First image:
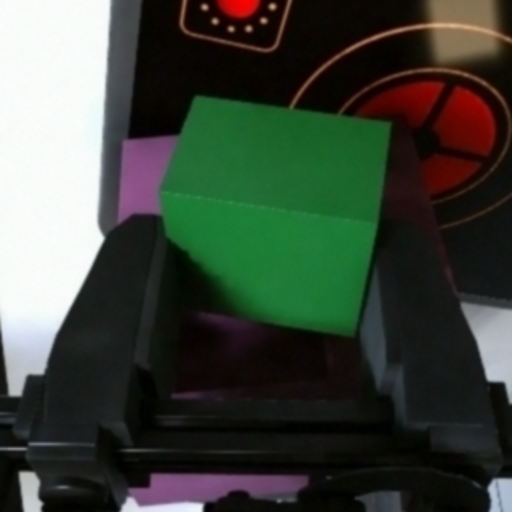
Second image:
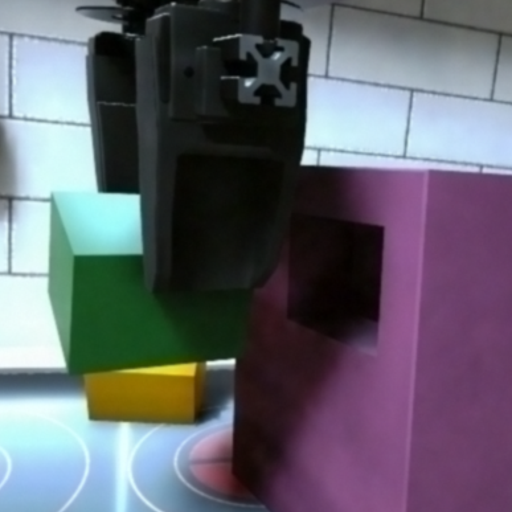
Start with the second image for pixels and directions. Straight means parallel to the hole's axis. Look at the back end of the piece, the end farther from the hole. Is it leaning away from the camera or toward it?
Away

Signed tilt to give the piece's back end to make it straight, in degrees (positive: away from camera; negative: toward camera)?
-4°

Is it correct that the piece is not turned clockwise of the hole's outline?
No

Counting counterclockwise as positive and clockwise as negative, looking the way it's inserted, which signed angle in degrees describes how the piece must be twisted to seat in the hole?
15°

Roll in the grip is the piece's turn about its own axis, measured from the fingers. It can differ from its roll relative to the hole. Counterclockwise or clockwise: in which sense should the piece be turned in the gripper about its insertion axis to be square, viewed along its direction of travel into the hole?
Counterclockwise

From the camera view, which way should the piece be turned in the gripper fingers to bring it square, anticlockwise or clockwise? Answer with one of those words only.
anticlockwise

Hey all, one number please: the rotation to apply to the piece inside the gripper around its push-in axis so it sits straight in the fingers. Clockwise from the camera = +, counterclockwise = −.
-10°

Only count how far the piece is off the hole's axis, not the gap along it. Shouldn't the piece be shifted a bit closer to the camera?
Yes

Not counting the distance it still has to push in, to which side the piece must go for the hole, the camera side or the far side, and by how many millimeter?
To the camera side, 9.2 mm.

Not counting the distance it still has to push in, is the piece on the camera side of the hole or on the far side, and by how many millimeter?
On the far side, 9.2 mm.

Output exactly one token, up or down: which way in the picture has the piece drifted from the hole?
up
